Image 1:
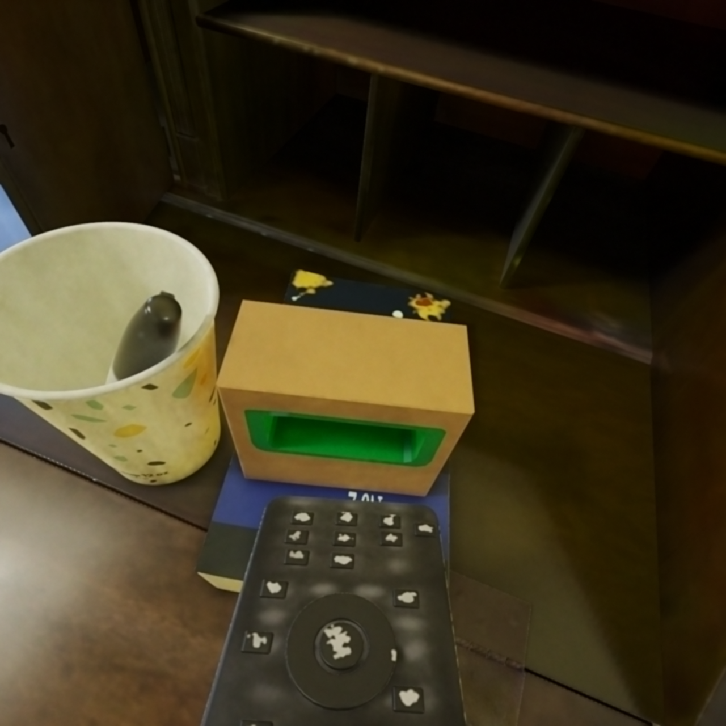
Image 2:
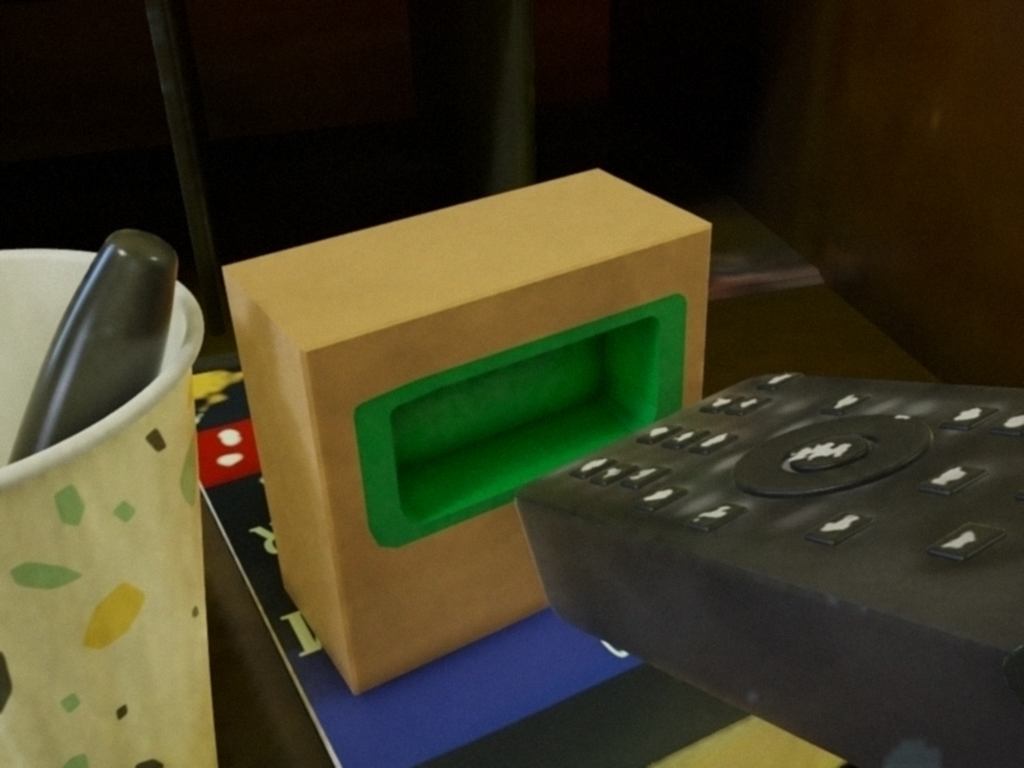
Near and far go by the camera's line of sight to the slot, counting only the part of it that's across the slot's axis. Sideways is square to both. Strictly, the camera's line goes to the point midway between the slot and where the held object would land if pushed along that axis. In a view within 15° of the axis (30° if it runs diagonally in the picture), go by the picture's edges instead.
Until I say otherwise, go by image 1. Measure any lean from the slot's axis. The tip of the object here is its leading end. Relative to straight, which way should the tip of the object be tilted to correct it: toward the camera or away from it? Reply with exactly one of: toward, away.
toward
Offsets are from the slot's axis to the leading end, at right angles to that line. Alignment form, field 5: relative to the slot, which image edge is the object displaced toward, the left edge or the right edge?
Right edge
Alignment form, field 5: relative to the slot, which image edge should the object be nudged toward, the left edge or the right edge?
Left edge
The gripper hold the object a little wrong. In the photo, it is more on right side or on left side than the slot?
Right side
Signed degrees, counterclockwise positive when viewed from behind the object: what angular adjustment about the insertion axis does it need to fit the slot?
-4
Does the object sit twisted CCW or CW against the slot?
It sits twisted 4° CCW.
